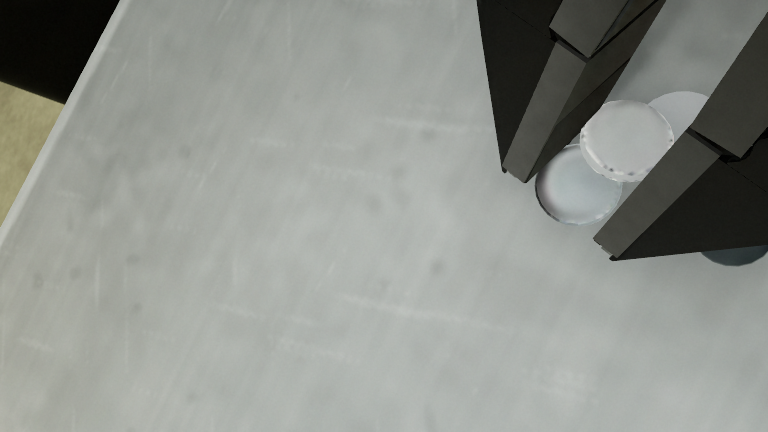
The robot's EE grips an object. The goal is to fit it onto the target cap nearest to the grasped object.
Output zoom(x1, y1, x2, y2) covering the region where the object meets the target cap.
zoom(468, 0, 768, 300)
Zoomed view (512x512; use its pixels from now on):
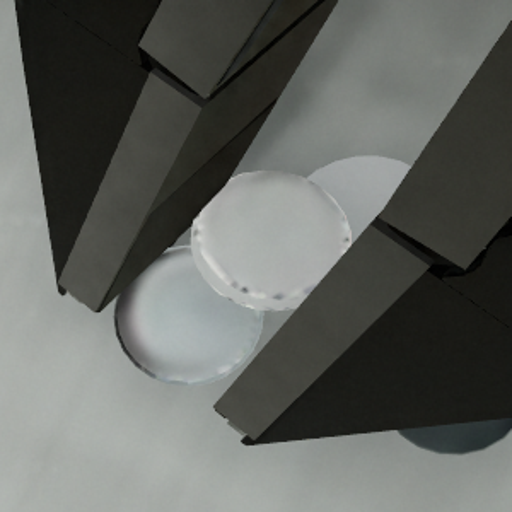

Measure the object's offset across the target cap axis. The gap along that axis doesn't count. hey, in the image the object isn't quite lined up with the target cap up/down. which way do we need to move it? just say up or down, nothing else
down

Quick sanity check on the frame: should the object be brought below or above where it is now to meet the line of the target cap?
Below

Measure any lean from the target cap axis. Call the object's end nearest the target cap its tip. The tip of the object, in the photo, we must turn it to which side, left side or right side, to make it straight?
right

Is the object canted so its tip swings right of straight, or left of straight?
Left

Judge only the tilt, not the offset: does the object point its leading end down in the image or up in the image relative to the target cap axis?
down

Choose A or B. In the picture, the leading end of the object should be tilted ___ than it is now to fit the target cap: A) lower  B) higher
B

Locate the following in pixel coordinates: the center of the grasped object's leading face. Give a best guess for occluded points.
(267, 242)

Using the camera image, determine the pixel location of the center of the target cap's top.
(187, 313)

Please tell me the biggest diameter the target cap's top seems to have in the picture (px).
151 px

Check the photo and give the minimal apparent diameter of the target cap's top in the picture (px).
140 px

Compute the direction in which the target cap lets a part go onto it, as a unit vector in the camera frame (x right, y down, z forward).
[0.31, 0.12, 0.94]

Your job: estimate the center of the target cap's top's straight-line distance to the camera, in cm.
14.2 cm

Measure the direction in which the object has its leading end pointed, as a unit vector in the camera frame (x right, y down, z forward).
[0.14, 0.34, 0.93]

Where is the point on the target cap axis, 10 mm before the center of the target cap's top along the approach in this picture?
(187, 300)

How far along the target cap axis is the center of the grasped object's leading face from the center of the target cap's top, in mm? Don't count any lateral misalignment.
Unclear when looking along the axis: roughly 0 to 15 mm. A look from the side would help.

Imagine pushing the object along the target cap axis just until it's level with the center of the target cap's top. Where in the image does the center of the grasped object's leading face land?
(265, 249)

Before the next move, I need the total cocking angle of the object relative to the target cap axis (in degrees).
16°
